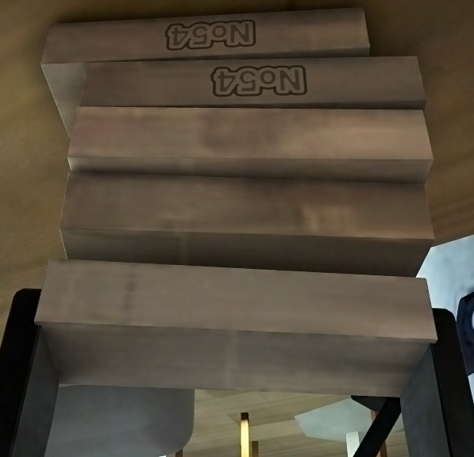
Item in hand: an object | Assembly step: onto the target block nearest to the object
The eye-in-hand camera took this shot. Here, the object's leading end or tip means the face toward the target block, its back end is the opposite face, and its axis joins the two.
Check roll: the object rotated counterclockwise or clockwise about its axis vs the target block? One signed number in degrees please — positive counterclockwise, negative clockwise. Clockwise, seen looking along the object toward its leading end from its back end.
-1
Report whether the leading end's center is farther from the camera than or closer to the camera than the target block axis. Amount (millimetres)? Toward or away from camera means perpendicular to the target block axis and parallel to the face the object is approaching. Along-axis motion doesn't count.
farther, 4 mm
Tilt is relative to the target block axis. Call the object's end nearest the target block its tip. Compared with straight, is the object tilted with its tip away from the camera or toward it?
It's tilted with its tip away from the camera.
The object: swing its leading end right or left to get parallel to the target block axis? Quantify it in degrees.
left, 1°
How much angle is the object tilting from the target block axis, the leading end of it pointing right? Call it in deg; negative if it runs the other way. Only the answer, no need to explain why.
1
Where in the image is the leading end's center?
(237, 301)
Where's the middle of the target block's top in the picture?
(246, 266)
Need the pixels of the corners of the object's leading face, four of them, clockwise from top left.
(48, 257), (426, 277), (397, 339), (64, 324)
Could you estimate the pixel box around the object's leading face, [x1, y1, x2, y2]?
[48, 257, 426, 339]
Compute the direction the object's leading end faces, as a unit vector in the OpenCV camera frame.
[0.00, -0.77, 0.64]
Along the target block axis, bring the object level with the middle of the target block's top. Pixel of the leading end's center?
(237, 276)
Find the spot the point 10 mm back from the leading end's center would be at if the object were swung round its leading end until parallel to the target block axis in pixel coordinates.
(237, 344)
